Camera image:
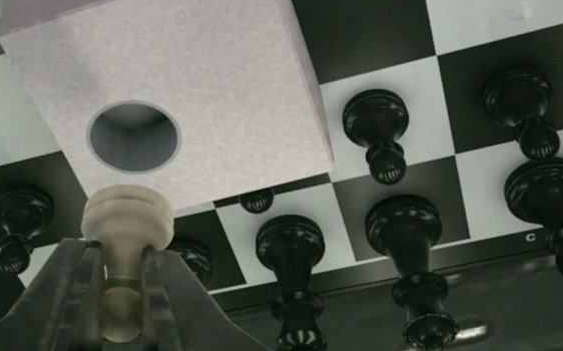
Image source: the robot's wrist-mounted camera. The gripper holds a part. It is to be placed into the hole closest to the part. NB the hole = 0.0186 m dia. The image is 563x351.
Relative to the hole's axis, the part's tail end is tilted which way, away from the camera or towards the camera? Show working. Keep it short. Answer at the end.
If it were straight, the part would be seen about 44° from end-on
It's seen about 54° from end-on
Its tail end leans 54 - 44 = 10° away from the camera, so its leading end points towards the camera
Final answer: away
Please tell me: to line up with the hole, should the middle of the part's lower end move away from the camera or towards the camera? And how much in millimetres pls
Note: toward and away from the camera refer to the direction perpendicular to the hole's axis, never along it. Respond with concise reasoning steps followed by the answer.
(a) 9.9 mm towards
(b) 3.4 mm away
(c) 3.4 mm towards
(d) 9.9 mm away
Leading end at [129, 209], hole at [133, 138]
Gap along the axis ≈ 31.9 mm
Pushed straight in, it lands at [138, 101]
Its miss has a component of 37.5 px towards the camera
Scale that way ≈ 3.78 px/mm
Offset = 37.5 / 3.78 = 9.9 mm
Final answer: d
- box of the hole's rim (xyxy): [89, 103, 177, 171]
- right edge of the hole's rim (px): [177, 142]
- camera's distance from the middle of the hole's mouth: 18.4 cm
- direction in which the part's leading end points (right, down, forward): [0.05, -0.74, 0.67]
